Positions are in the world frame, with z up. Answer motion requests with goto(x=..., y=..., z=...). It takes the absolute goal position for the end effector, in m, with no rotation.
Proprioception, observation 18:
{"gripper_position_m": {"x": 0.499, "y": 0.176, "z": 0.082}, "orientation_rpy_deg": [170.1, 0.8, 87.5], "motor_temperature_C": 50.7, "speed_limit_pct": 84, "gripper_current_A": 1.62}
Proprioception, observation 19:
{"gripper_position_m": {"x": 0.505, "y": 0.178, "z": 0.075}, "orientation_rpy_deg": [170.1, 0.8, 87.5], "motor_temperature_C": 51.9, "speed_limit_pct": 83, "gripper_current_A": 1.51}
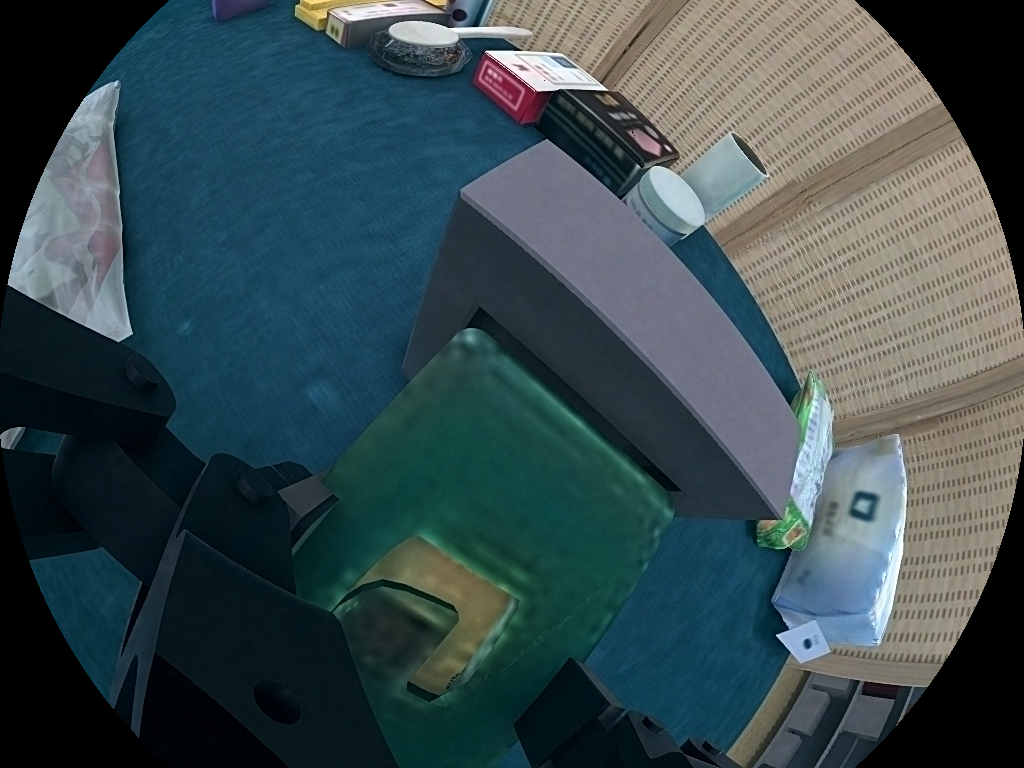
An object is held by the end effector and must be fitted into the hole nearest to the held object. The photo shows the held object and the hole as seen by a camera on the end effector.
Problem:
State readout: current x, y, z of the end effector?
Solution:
{"x": 0.505, "y": 0.178, "z": 0.075}
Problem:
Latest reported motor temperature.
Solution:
51.9 C
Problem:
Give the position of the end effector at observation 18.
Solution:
{"x": 0.499, "y": 0.176, "z": 0.082}
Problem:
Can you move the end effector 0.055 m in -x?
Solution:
goto(x=0.450, y=0.178, z=0.075)
